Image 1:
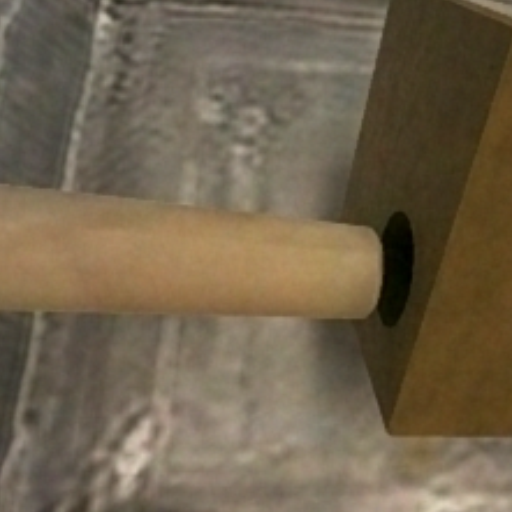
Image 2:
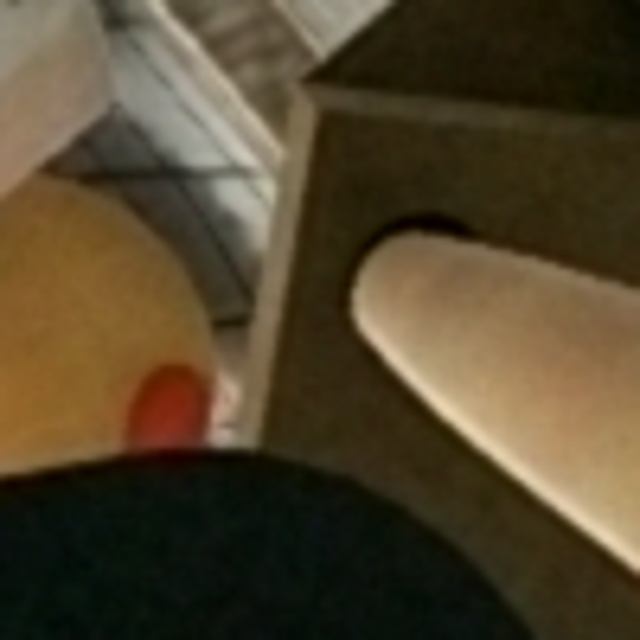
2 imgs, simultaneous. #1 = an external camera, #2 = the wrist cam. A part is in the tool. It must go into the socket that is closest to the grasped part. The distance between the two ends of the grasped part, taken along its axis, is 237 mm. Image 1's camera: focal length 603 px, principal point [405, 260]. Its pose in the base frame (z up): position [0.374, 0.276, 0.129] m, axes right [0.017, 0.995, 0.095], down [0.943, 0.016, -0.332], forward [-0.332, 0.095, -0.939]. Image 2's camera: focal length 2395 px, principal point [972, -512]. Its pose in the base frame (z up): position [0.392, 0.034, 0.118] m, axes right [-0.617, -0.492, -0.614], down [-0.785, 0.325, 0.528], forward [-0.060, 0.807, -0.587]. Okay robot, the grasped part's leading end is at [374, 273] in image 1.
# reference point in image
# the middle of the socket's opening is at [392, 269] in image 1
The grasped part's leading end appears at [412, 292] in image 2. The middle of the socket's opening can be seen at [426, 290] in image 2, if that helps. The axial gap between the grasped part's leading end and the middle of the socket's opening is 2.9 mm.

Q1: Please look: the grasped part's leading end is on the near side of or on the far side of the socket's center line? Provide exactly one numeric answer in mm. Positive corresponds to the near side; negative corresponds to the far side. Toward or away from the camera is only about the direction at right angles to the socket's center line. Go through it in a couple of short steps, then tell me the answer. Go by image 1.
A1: Leading end at [374, 273], socket at [392, 269]
Gap along the axis ≈ 2.9 mm
Pushed straight in, it lands at [395, 275]
Its miss has a component of 3.5 px to the near side
Scale that way ≈ 2.47 px/mm
Offset = 3.5 / 2.47 = 1.4 mm
Answer: 1.4

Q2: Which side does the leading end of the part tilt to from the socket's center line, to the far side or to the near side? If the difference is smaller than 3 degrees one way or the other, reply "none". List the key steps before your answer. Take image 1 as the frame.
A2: If it were straight, the part would be seen about 73° from end-on
It's seen about 77° from end-on
Its back end leans 77 - 73 = 4° to the far side, so its leading end points to the near side
Answer: near side

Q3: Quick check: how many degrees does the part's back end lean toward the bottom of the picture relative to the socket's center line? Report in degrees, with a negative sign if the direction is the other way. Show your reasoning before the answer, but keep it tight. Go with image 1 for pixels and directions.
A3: Leading end at [374, 273]
30 mm back along its center line: [121, 254]
If it were straight, that would be at [119, 247]
The difference has a component of 6.3 px toward the bottom of the picture
At about 8.82 px/mm, that's 6.3 / 8.82 = 0.7 mm
Its back end leans asin(0.7 / 30) = 1° that way, so its leading end points toward the top of the picture
Answer: 1
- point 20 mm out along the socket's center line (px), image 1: [237, 252]
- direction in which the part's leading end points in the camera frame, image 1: [0.96, 0.08, 0.27]
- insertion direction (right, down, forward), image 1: [0.93, 0.10, 0.34]
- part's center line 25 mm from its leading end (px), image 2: [456, 316]
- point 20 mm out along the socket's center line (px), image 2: [447, 321]
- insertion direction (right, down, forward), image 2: [-0.31, 0.17, 0.93]
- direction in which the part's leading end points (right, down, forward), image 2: [-0.37, 0.22, 0.90]
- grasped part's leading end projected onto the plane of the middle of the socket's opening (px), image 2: [410, 288]

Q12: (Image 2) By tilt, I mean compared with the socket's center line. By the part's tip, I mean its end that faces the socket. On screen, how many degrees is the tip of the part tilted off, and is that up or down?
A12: 3°, down

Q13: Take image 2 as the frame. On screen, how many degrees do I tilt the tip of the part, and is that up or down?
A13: 3°, up
